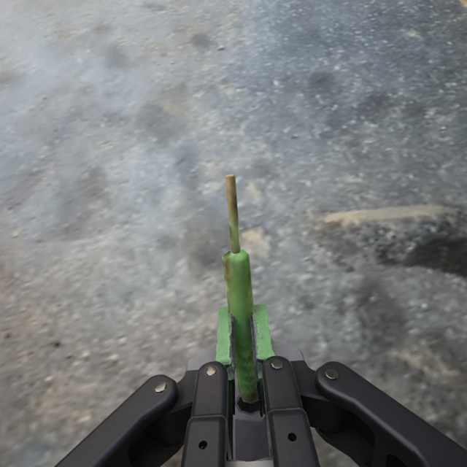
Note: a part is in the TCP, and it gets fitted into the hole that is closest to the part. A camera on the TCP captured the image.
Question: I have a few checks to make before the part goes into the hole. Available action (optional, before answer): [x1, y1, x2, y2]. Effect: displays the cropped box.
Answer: [210, 330, 310, 430]
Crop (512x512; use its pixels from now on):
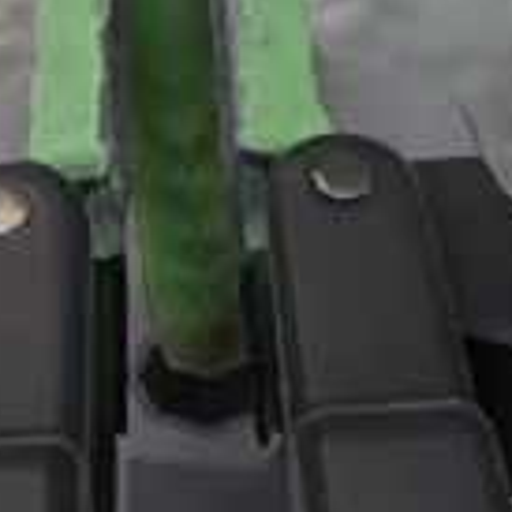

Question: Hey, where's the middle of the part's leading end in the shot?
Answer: (206, 335)

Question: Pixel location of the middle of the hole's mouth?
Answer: (204, 375)

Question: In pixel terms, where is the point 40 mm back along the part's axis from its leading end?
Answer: (178, 59)

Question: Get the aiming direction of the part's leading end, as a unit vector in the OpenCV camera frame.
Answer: [0.10, 0.93, 0.36]

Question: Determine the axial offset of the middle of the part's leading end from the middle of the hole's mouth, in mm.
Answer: 2.5 mm

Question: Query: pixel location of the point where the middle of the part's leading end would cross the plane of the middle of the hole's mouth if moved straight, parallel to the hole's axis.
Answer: (206, 355)

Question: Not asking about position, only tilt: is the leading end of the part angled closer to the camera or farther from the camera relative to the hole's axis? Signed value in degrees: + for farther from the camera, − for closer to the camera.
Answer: 13

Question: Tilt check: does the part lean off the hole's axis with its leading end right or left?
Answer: right

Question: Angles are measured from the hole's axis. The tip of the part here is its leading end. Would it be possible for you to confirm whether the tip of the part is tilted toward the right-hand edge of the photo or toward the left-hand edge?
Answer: It is tilted toward the right-hand edge.

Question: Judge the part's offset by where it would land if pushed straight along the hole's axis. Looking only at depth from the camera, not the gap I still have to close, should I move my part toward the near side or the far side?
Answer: Toward the near side.

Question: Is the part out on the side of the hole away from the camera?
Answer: Yes
